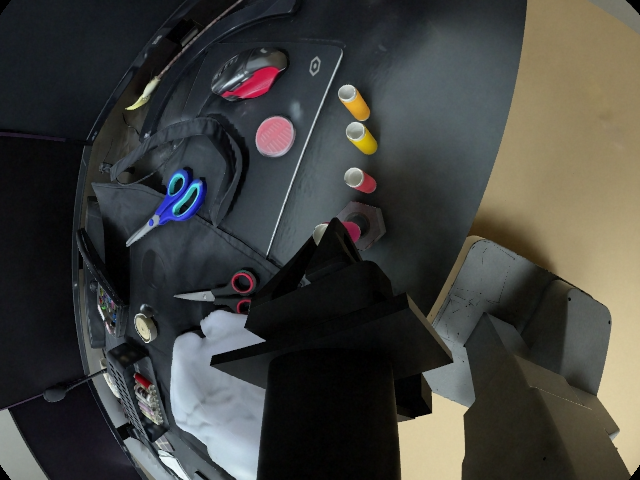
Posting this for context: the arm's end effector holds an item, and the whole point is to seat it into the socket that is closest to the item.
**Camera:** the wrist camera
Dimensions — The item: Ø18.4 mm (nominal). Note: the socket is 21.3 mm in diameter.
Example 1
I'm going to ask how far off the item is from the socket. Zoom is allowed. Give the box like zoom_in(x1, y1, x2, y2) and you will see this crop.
zoom_in(290, 170, 390, 270)
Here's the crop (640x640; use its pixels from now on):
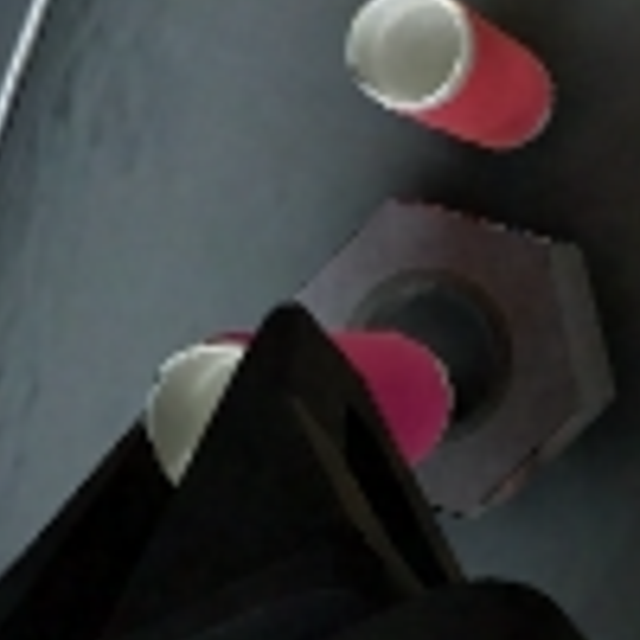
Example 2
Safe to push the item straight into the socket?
No. Shift the item 5.4 mm toward the top of the picture and 1.3 mm further from the camera. Then guide it straight in.
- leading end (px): (392, 399)
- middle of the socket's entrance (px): (426, 356)
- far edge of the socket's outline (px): (358, 364)
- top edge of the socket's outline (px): (418, 284)
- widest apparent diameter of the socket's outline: 145 px
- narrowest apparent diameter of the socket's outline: 138 px
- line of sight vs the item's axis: 18 deg
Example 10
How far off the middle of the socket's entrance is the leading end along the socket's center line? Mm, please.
Unclear at this size: about 18 to 45 mm. A closer look would help.
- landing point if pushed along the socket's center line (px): (439, 392)
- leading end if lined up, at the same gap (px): (377, 360)
